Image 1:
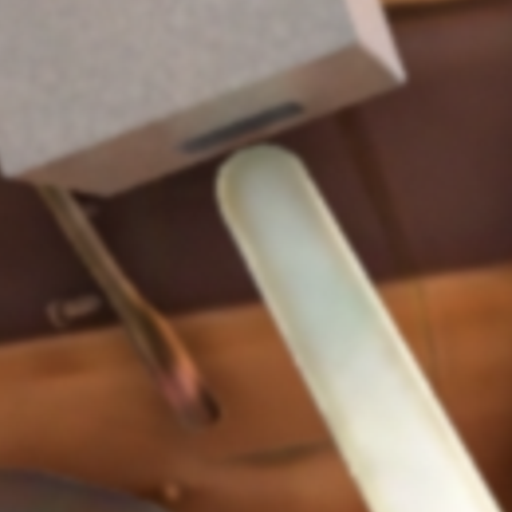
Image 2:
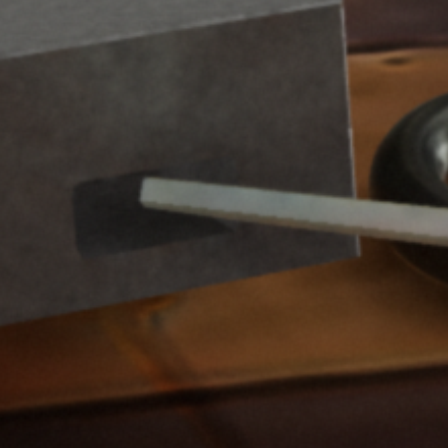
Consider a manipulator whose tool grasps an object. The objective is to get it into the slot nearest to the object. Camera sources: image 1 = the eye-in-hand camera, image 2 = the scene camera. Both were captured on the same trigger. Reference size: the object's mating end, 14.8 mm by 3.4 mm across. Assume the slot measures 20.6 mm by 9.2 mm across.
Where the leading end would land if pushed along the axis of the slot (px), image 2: [155, 187]
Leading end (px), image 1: [243, 152]
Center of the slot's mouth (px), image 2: [157, 207]

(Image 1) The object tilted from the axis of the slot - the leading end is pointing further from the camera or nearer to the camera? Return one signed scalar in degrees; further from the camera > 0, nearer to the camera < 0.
10.5

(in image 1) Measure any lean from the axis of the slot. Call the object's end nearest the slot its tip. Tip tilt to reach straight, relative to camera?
10.5° toward the camera.

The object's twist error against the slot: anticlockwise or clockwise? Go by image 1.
The twist error is clockwise.
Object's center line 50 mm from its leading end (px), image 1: [398, 440]
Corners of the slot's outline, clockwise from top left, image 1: [168, 147], [291, 100], [309, 110], [191, 155]

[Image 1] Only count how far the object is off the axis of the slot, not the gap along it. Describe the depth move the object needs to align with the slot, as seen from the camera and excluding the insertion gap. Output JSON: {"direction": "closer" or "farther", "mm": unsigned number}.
{"direction": "farther", "mm": 2.3}

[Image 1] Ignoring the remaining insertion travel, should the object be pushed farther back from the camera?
Yes.
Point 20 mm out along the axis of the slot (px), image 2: [221, 248]
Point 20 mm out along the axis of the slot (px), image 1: [279, 251]
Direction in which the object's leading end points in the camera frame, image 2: [-0.53, -0.05, 0.84]
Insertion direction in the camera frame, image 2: [-0.36, -0.21, 0.91]
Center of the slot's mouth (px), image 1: [239, 128]
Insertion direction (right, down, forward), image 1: [-0.31, -0.95, 0.04]
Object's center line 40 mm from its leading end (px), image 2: [373, 219]
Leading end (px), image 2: [169, 195]
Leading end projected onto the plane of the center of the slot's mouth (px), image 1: [234, 126]

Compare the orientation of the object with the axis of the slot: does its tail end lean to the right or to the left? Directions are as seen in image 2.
Right

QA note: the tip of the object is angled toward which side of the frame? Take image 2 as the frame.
Left
